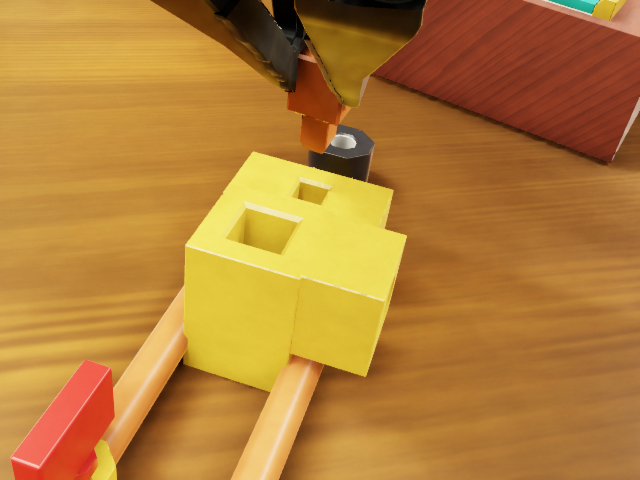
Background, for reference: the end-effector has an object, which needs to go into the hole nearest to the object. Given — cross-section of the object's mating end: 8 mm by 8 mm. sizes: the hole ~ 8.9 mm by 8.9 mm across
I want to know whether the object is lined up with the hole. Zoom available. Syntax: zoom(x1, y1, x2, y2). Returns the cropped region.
zoom(220, 20, 450, 250)
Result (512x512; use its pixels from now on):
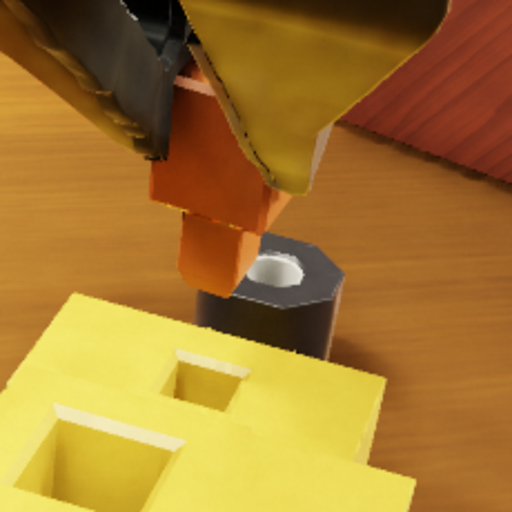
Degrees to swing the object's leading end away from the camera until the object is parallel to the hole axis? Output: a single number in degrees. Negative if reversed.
-3
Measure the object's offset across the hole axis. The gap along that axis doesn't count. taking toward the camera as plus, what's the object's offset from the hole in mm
-5.6 mm
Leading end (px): (214,281)
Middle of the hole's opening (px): (201,380)
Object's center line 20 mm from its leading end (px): (233,141)
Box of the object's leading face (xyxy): [179, 260, 249, 303]
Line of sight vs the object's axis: 56 degrees
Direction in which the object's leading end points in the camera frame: [-0.11, 0.74, 0.66]
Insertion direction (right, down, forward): [-0.13, 0.77, 0.62]
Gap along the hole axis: 11.4 mm
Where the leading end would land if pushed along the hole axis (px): (203,356)
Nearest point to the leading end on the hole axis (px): (212,305)
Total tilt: 3 degrees
